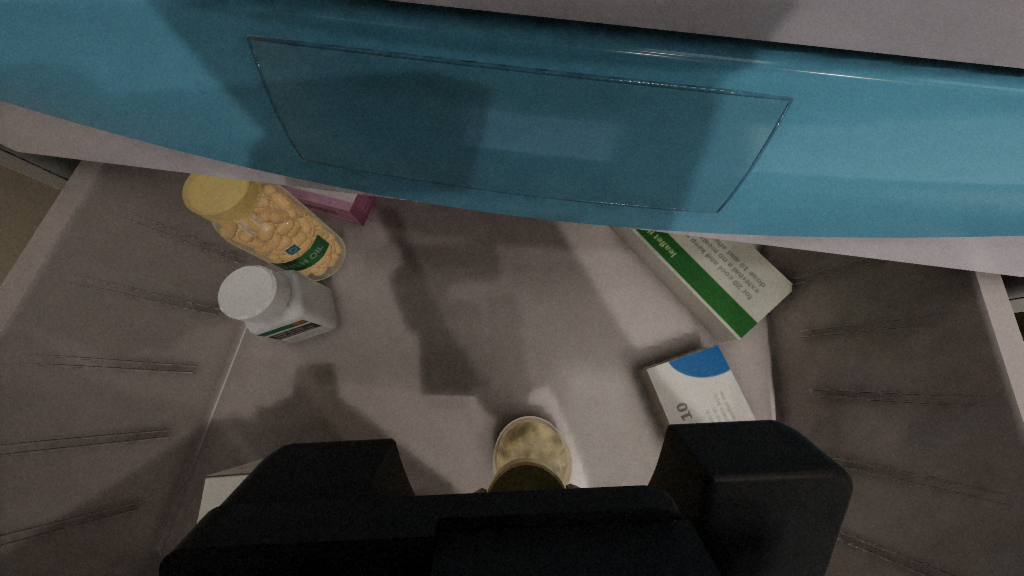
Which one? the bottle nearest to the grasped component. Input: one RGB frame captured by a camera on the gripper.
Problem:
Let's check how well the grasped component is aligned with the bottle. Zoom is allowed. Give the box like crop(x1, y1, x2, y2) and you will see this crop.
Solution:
crop(420, 376, 620, 576)
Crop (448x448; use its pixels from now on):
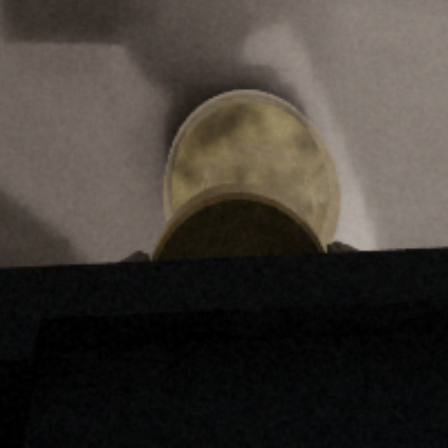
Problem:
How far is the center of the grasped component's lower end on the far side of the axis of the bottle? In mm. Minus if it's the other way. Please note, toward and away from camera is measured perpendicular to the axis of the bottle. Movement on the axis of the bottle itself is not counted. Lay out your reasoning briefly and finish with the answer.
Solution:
Leading end at (239,284), bottle at (260,217)
Gap along the axis ≈ 21.3 mm
Pushed straight on, it lands at (233,250)
Its miss has a component of 24.2 px away from the camera
Scale that way ≈ 4.84 px/mm
Offset = 24.2 / 4.84 = 5.0 mm
Answer: 5.0
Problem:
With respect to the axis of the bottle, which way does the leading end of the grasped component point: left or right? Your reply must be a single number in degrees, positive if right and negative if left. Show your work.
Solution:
Leading end at (239,284)
10 mm back along its center line: (240,302)
If it were straight, that would be at (242,303)
The difference has a component of 0.9 px left
At about 5.32 px/mm, that's 0.9 / 5.32 = 0.2 mm
Its tail end leans asin(0.2 / 10) = 1° that way, so its leading end points right
Answer: 1
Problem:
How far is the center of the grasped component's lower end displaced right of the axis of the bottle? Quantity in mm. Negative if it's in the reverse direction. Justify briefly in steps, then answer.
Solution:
Leading end at (239,284), bottle at (260,217)
Gap along the axis ≈ 21.3 mm
Pushed straight on, it lands at (233,250)
Its miss has a component of 33.6 px left
Scale that way ≈ 4.3 px/mm
Offset = 33.6 / 4.3 = 7.8 mm
Answer: -7.8
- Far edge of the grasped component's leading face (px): (262,391)
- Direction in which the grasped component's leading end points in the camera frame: [0.01, 0.30, 0.95]
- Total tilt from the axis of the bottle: 1°
